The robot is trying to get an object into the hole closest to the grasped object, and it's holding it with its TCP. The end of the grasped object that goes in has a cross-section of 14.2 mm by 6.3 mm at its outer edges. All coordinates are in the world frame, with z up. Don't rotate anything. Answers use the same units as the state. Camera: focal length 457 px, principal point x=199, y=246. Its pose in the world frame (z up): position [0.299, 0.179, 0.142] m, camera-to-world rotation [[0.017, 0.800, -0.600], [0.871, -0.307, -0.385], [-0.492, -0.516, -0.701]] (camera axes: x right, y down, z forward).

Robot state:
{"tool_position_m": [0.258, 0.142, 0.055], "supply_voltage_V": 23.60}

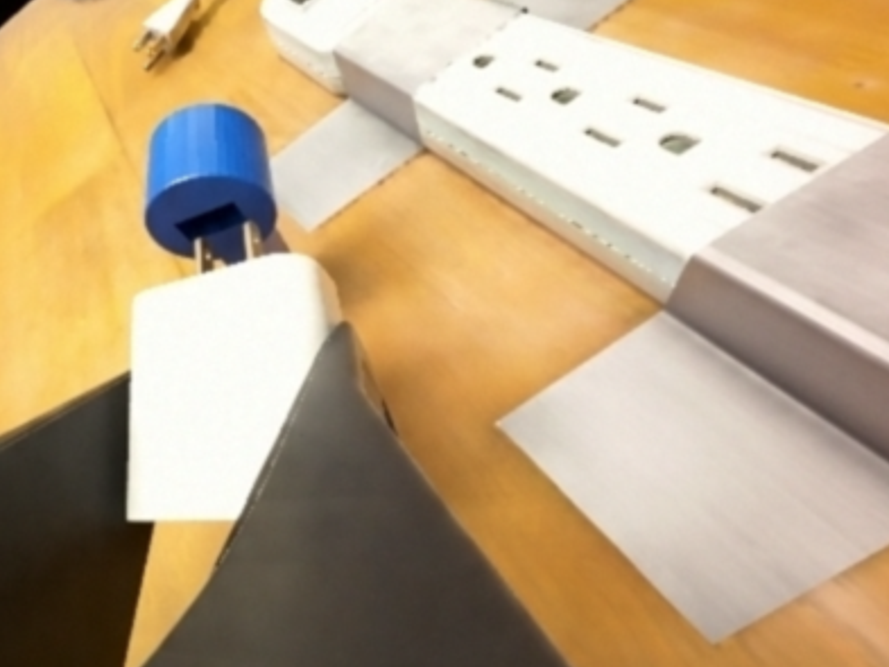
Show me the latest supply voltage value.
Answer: 23.60 V
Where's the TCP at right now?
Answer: [0.258, 0.142, 0.055]
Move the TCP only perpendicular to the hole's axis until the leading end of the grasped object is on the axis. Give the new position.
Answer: [0.258, 0.138, 0.056]
